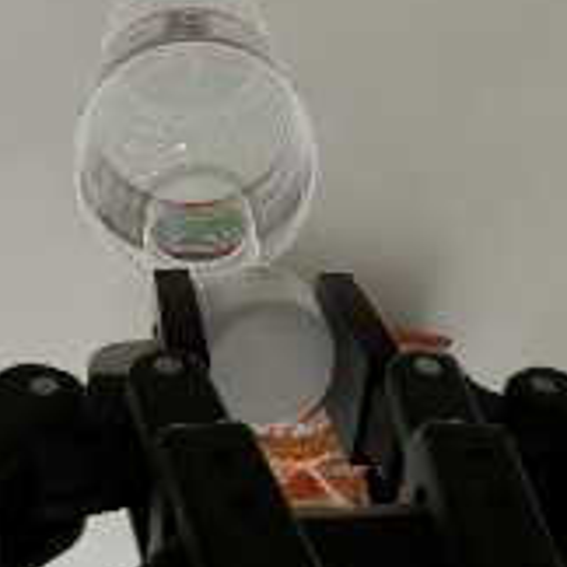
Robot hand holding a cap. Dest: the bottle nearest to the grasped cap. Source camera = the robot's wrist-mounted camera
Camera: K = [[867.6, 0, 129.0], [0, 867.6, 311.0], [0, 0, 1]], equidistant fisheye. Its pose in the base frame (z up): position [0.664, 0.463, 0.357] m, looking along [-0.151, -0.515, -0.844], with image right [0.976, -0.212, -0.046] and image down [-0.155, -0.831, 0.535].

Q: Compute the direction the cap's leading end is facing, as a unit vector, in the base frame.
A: [-0.09, -0.09, -0.99]
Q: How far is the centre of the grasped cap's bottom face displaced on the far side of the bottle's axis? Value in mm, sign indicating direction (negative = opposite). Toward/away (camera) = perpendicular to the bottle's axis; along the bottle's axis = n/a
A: +7.2
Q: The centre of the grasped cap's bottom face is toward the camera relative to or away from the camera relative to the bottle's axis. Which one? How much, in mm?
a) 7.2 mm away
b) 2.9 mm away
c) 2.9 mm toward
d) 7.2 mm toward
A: a
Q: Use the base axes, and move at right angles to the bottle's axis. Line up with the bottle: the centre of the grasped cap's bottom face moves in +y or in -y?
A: +y
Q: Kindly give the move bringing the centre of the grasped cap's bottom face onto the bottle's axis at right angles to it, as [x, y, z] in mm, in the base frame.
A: [-8.4, 7.9, 0.0]
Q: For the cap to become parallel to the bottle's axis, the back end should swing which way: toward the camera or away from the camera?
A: Away
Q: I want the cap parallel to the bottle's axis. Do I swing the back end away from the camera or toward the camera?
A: Away
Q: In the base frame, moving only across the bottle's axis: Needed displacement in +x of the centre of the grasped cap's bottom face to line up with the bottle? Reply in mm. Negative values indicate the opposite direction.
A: -8.4
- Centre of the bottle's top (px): (199, 225)
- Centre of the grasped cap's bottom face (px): (252, 331)
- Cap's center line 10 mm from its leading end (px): (260, 356)
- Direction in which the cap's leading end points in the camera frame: [-0.02, -0.44, 0.90]
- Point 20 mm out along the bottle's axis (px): (201, 268)
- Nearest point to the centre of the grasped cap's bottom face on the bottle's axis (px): (203, 305)
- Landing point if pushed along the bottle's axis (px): (241, 249)
